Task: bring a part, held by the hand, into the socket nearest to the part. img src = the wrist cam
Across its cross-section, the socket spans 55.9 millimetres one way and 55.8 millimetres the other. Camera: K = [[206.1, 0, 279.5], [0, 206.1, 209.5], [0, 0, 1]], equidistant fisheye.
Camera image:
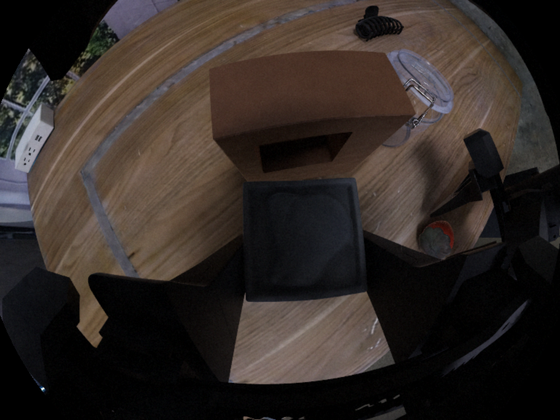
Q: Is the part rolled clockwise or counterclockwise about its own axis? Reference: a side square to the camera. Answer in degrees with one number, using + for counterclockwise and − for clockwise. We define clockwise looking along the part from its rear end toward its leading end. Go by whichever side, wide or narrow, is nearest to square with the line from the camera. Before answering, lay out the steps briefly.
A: Across its leading end, its midline runs from (251, 197) to (341, 193)
Square to the camera, that would run from (251, 199) to (342, 192)
So it's rolled about 5° clockwise
Answer: -5

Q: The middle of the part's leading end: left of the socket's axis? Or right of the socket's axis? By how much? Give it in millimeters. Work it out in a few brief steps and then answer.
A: Leading end at (297, 195), socket at (301, 155)
Gap along the axis ≈ 27.3 mm
Pushed straight in, it lands at (288, 152)
Its miss has a component of 12.1 px left
Scale that way ≈ 1.57 px/mm
Offset = 12.1 / 1.57 = 7.7 mm
Answer: Left, 7.7 mm

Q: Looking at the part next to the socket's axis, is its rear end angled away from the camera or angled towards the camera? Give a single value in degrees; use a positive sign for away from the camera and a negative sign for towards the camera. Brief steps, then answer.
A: Leading end at (297, 195)
50 mm back along its center line: (302, 282)
If it were straight, that would be at (312, 278)
The difference has a component of 4.2 px towards the camera
At about 0.47 px/mm, that's 4.2 / 0.47 = 8.9 mm
Its rear end leans asin(8.9 / 50) = 10° that way, so its leading end points away from the camera
Answer: -10

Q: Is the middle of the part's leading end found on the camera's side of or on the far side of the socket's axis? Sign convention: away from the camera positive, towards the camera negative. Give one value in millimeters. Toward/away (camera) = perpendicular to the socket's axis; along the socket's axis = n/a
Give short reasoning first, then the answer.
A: Leading end at (297, 195), socket at (301, 155)
Gap along the axis ≈ 27.3 mm
Pushed straight in, it lands at (288, 152)
Its miss has a component of 5.0 px towards the camera
Scale that way ≈ 0.51 px/mm
Offset = 5.0 / 0.51 = 9.8 mm
Answer: -9.8

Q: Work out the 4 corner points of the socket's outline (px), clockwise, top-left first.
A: (253, 146), (353, 131), (332, 161), (263, 173)

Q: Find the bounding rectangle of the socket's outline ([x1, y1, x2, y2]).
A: [253, 131, 353, 173]

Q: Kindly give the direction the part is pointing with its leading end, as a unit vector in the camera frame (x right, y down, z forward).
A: [-0.05, -0.97, 0.25]

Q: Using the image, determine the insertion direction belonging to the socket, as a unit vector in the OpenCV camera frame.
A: [-0.18, -0.98, 0.08]

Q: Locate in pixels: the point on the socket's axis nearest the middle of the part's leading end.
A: (309, 195)
